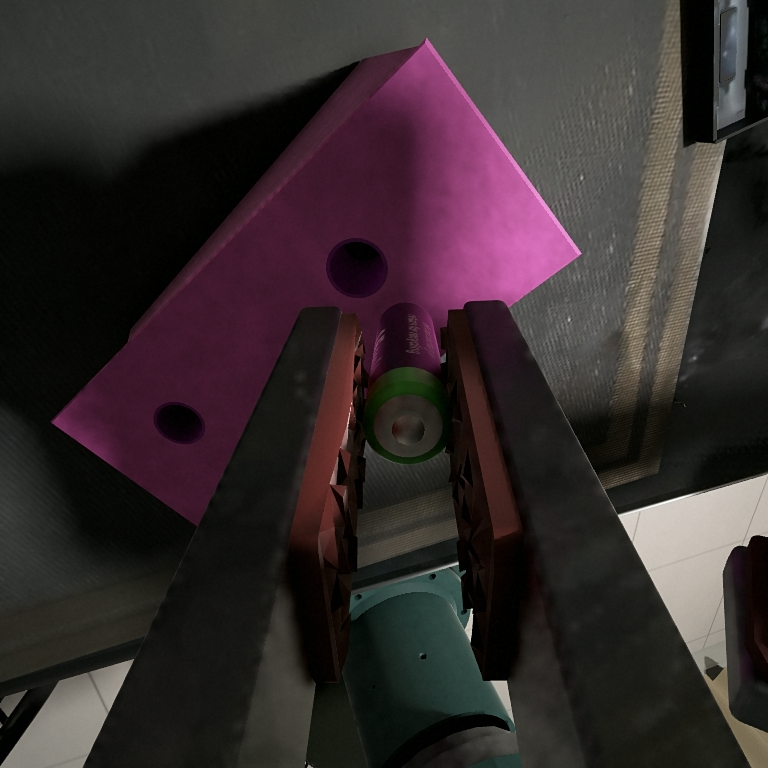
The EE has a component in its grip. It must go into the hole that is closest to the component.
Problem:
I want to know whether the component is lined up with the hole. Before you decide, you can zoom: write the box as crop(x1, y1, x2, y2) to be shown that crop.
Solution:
crop(320, 210, 610, 500)
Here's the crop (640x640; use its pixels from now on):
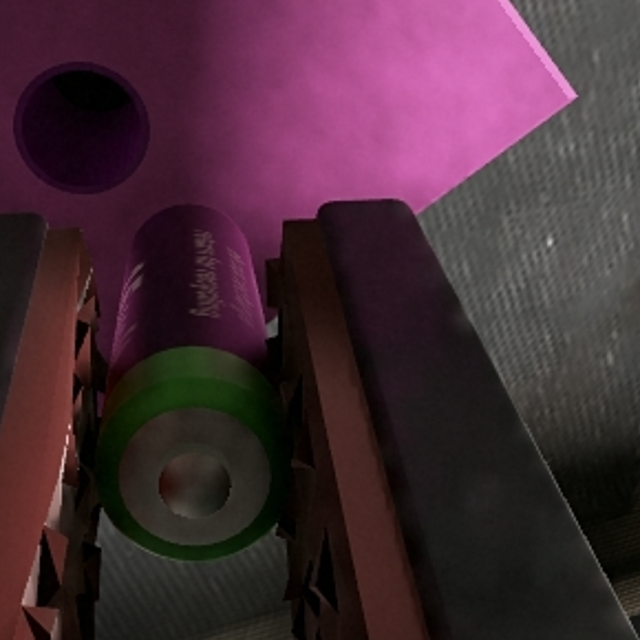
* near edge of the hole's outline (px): (87, 70)
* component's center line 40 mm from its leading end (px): (193, 452)
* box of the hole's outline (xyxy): [21, 70, 140, 186]
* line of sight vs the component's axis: 15 degrees
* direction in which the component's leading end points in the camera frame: [0.03, -0.35, 0.94]
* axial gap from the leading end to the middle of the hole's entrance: 32.9 mm
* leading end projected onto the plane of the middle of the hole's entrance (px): (190, 133)
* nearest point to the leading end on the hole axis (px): (49, 256)
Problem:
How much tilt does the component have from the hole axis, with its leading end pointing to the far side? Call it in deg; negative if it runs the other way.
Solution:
+10
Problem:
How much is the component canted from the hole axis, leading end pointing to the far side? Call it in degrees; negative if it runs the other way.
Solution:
+10
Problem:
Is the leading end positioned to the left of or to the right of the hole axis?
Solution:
right
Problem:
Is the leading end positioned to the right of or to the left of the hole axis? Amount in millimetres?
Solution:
right, 11.8 mm
